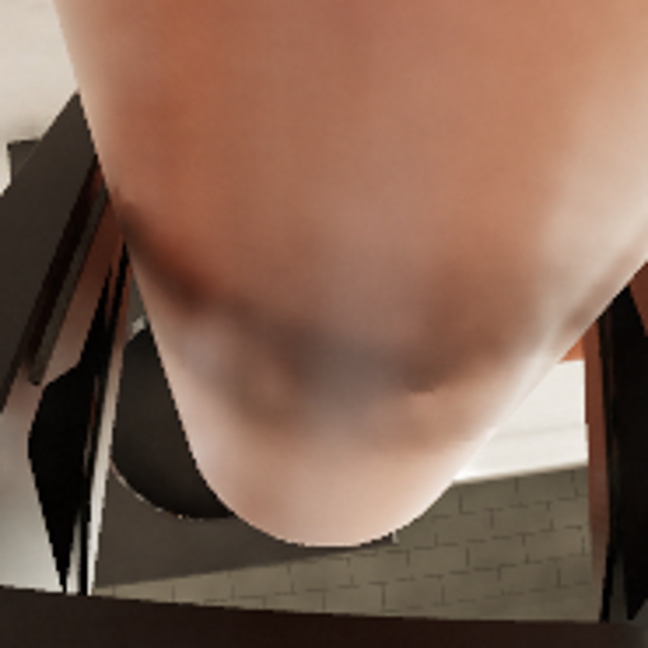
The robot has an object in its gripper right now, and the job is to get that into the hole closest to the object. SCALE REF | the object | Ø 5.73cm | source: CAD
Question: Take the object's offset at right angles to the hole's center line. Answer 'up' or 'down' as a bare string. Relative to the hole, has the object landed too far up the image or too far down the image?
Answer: down
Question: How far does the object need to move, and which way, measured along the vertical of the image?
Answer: 6.9 mm toward the top
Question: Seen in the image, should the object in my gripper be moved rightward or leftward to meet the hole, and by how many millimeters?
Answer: Leftward, 31.4 mm
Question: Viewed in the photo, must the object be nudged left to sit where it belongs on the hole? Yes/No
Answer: Yes
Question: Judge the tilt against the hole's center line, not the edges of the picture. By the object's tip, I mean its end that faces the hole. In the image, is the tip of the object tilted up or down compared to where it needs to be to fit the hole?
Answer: down
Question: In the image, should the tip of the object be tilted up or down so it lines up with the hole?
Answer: up
